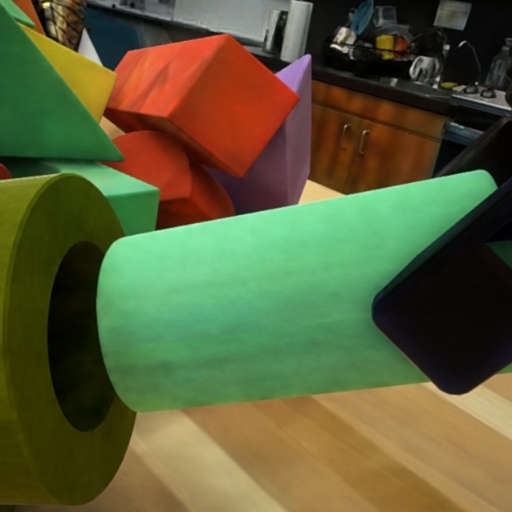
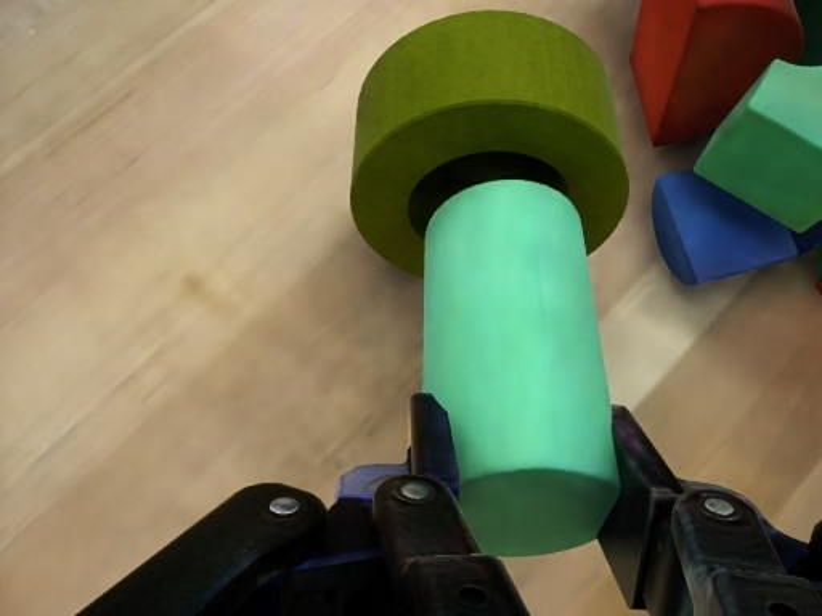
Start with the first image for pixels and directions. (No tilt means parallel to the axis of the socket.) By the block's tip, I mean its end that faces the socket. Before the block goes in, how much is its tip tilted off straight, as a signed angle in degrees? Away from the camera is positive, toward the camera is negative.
+3°

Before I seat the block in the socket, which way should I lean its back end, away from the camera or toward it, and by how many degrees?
Away from the camera, by 3 degrees.

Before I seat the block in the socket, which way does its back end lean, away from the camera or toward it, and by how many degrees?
Toward the camera, by 3 degrees.

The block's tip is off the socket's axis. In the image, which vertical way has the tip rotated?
Down

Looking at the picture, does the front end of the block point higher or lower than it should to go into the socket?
lower

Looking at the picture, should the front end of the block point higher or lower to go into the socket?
higher

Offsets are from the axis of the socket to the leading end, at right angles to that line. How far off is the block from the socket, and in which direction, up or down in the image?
1.7 mm up

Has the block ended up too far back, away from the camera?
Yes

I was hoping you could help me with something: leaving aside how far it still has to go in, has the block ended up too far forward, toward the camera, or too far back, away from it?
back
